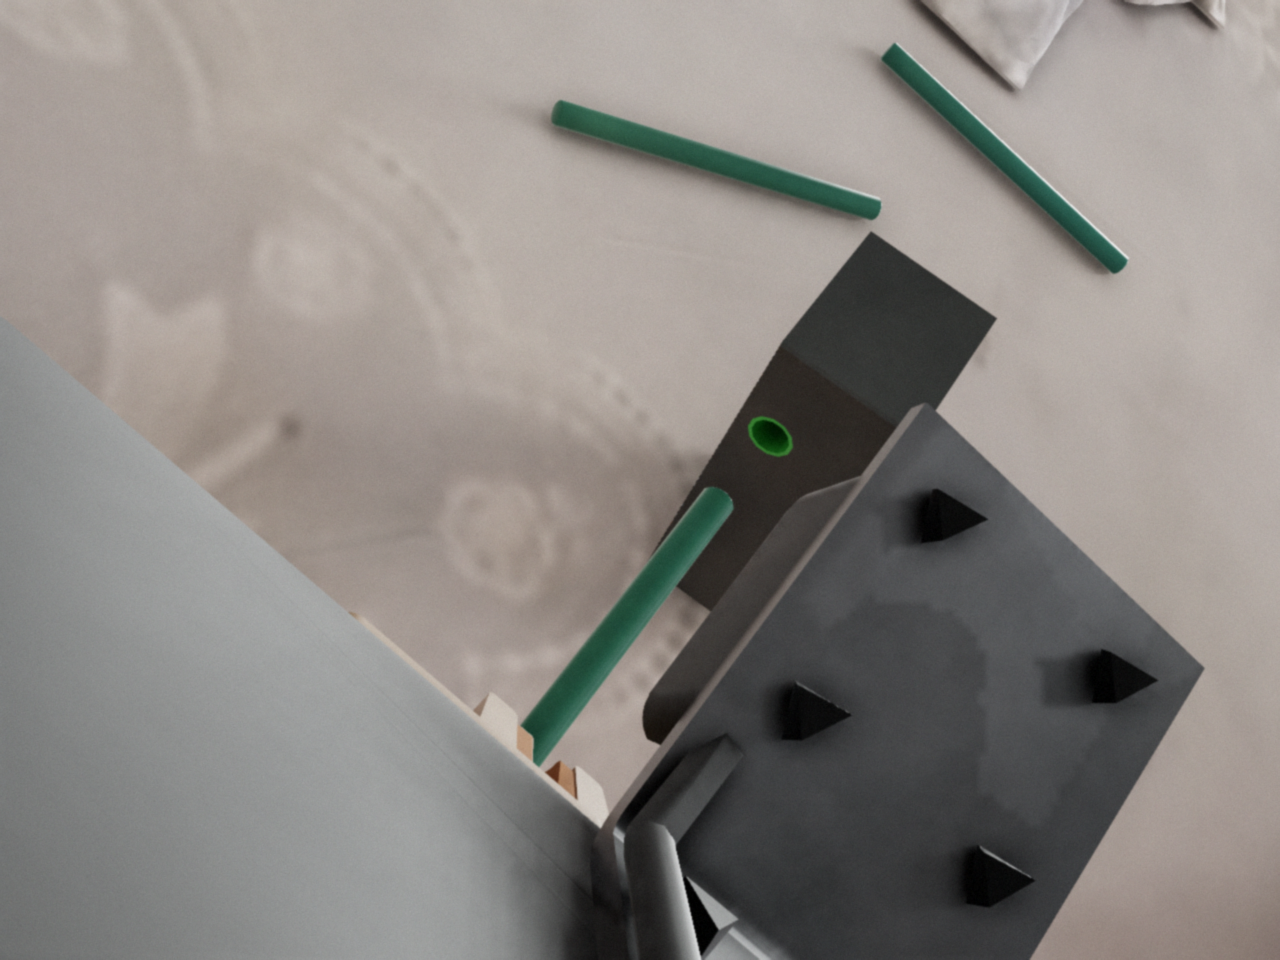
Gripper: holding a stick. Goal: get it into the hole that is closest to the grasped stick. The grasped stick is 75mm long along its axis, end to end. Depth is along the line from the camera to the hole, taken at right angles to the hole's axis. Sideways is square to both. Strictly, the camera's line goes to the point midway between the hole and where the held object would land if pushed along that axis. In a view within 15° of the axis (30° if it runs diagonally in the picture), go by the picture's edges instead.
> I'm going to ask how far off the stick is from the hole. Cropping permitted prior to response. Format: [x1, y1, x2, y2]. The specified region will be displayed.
[590, 360, 910, 680]
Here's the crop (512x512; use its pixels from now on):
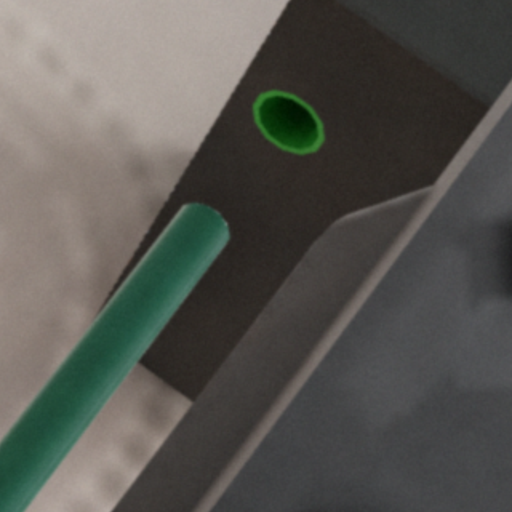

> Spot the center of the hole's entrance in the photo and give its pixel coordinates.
(288, 122)

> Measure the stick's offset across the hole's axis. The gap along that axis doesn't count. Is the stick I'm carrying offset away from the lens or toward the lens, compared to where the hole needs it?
It's offset toward the lens.

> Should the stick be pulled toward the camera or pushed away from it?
pushed

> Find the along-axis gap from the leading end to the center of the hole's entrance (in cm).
1.69 cm

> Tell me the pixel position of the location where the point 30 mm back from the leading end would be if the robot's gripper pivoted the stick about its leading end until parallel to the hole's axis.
(25, 458)

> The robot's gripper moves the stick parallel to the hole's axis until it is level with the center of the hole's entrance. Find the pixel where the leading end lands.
(295, 106)

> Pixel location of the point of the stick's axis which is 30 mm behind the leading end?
(24, 460)

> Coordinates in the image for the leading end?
(206, 222)

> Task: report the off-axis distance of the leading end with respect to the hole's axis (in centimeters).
0.24 cm
